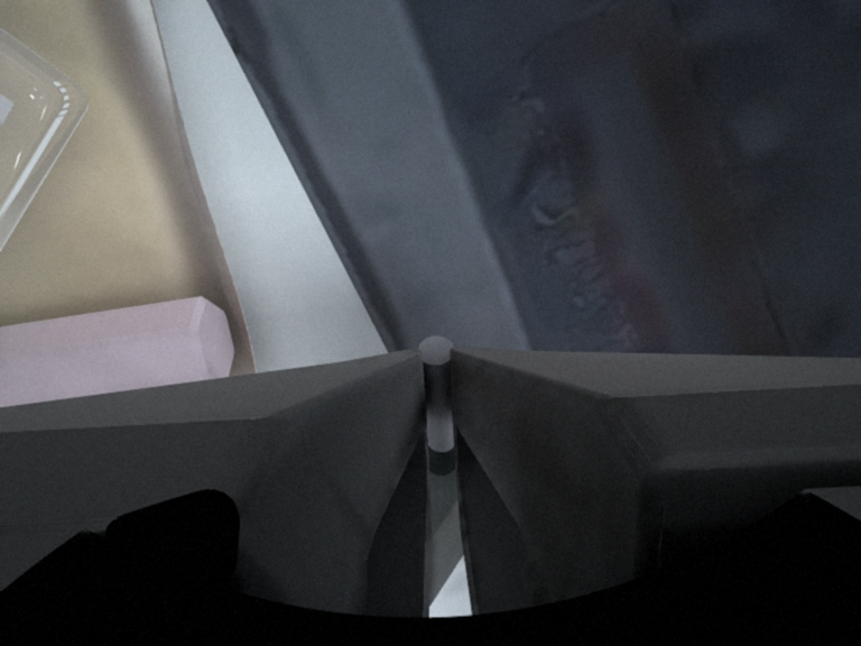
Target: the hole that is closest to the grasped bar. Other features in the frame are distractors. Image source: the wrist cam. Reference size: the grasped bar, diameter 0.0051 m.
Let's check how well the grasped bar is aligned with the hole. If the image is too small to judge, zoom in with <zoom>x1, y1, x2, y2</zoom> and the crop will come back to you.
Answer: <zoom>350, 300, 560, 510</zoom>
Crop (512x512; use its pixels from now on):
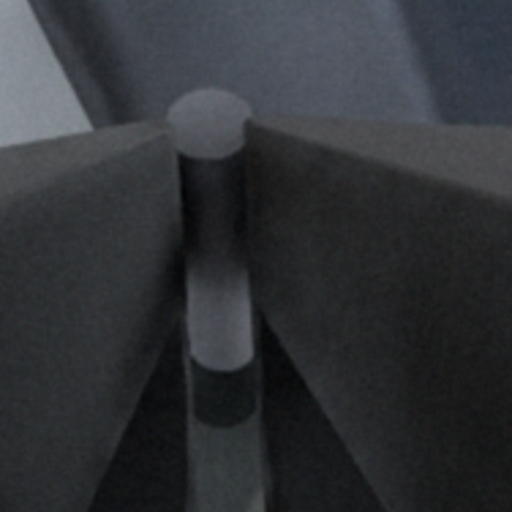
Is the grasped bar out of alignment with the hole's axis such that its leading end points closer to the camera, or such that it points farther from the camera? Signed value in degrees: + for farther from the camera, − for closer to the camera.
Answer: -1
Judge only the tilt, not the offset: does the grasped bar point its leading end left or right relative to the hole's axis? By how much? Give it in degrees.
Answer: left, 1°
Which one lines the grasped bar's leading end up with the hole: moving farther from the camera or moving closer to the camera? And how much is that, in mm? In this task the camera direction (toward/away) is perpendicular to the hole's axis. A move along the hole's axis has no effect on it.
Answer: closer, 1.7 mm
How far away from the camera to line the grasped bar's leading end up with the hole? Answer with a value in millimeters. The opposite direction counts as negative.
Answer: -1.7
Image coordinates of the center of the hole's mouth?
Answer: (223, 390)
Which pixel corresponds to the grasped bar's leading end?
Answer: (223, 338)
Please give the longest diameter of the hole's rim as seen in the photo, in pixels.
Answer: 80 px
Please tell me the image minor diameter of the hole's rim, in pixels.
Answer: 73 px
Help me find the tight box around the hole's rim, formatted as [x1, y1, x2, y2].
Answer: [183, 354, 262, 428]
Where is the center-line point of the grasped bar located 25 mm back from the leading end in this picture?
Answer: (209, 138)
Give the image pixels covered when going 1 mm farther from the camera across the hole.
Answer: 12.8
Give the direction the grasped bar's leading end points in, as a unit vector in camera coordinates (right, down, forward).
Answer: [0.05, 0.61, 0.79]
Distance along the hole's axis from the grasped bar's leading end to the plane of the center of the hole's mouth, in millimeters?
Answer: 4.8 mm
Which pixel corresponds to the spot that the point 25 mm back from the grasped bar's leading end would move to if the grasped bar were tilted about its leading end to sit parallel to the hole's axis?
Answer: (204, 143)
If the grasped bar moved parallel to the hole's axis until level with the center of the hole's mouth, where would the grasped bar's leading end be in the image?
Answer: (226, 368)
